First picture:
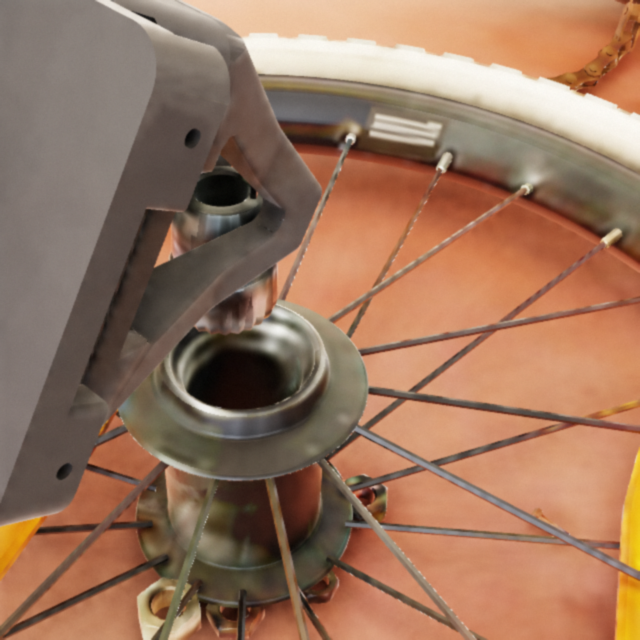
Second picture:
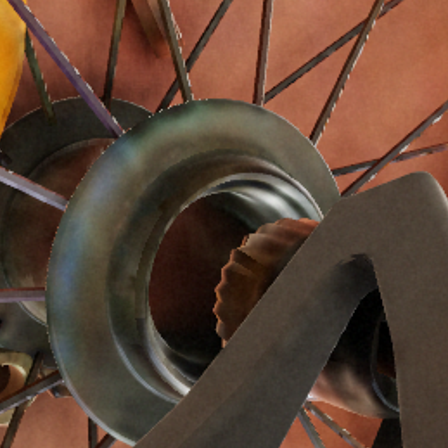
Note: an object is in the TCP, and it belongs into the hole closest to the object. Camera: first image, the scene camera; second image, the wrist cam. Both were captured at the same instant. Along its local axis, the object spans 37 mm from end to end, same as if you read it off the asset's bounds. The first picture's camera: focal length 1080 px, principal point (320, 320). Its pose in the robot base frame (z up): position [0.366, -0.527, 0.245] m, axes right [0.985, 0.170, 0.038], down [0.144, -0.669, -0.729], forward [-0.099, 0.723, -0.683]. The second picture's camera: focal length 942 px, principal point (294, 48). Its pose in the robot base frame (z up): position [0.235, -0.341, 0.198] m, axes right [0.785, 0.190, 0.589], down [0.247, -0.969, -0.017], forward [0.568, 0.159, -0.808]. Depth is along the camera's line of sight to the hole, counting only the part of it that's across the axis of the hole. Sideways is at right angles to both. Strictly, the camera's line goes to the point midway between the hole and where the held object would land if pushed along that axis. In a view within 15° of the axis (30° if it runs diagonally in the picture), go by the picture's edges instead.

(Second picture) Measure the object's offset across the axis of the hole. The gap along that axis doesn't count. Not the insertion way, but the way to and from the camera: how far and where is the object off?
4 mm too close to the camera
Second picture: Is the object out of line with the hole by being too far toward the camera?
Yes
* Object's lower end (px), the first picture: (224, 303)
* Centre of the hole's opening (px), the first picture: (242, 352)
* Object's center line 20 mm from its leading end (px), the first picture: (222, 231)
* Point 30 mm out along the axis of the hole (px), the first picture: (240, 251)
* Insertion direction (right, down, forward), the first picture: [-0.04, 0.73, 0.68]
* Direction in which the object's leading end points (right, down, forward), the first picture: [-0.04, 0.74, 0.67]
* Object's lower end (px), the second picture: (275, 296)
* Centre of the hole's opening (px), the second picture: (244, 283)
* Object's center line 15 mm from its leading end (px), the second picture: (339, 316)
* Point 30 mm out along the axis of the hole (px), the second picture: (364, 324)
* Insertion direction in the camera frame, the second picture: [-0.59, 0.02, 0.81]
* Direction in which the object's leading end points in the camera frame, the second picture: [-0.59, 0.03, 0.80]
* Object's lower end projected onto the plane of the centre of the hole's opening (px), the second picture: (223, 279)
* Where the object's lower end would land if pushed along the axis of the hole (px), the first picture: (225, 349)
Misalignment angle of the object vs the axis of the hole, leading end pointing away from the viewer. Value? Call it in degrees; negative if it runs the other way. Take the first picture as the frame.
-1.0
